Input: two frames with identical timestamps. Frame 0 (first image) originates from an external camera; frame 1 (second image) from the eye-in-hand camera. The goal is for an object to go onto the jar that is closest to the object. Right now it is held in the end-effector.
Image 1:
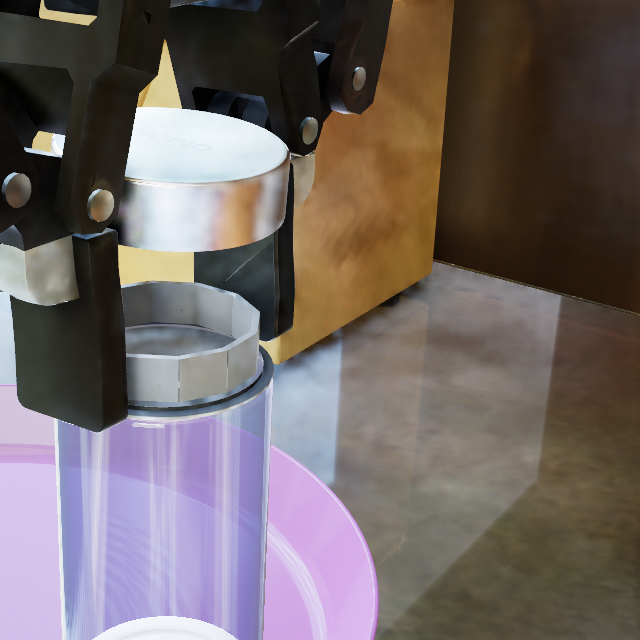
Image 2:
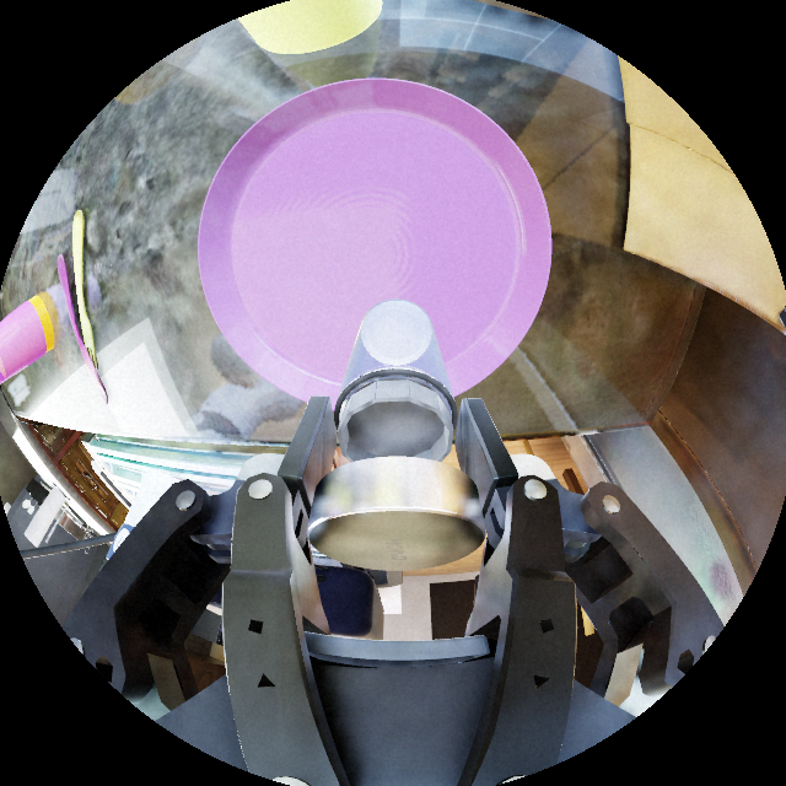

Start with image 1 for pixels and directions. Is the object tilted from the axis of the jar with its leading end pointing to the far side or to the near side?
Far side
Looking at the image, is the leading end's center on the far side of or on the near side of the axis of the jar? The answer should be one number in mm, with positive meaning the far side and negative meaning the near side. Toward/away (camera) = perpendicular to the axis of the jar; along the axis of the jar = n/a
-0.2
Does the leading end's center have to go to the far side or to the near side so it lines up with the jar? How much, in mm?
Far side, 0.2 mm
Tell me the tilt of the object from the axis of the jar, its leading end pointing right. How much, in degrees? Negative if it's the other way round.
-3
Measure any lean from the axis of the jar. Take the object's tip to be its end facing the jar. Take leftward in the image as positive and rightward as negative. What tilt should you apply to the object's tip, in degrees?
-3°
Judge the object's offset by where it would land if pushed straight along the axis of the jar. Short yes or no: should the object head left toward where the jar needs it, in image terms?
Yes
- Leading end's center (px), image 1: (169, 206)
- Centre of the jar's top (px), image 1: (164, 317)
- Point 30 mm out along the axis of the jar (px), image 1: (164, 168)
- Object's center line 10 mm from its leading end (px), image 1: (171, 155)
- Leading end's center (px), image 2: (396, 505)
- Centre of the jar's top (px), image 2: (395, 443)
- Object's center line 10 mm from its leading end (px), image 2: (396, 540)
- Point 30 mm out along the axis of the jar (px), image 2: (394, 528)
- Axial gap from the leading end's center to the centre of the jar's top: 22.7 mm
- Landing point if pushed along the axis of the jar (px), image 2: (396, 445)
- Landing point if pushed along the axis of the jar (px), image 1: (168, 317)
